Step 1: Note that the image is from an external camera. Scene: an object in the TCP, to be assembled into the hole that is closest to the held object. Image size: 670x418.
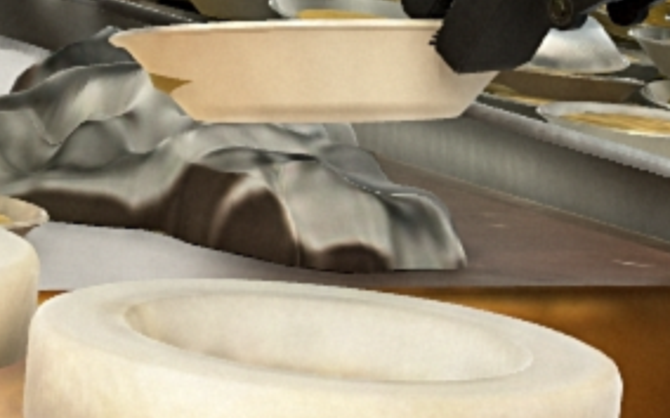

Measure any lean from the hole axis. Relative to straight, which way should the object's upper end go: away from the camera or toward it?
Its upper end should go toward the camera.
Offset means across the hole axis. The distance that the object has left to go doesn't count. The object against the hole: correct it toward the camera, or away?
toward the camera
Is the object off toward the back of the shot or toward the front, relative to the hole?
Toward the back
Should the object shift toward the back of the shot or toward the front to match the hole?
Toward the front
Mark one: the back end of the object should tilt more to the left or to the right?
right
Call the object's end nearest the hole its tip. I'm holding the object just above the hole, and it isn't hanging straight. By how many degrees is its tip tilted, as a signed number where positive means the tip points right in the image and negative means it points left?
7°
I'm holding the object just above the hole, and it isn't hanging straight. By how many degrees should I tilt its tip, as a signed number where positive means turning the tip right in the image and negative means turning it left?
-7°
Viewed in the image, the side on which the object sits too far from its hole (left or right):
Left
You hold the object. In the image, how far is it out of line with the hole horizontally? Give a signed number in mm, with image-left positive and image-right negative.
+4 mm
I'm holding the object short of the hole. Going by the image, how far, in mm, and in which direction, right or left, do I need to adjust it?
4 mm, right
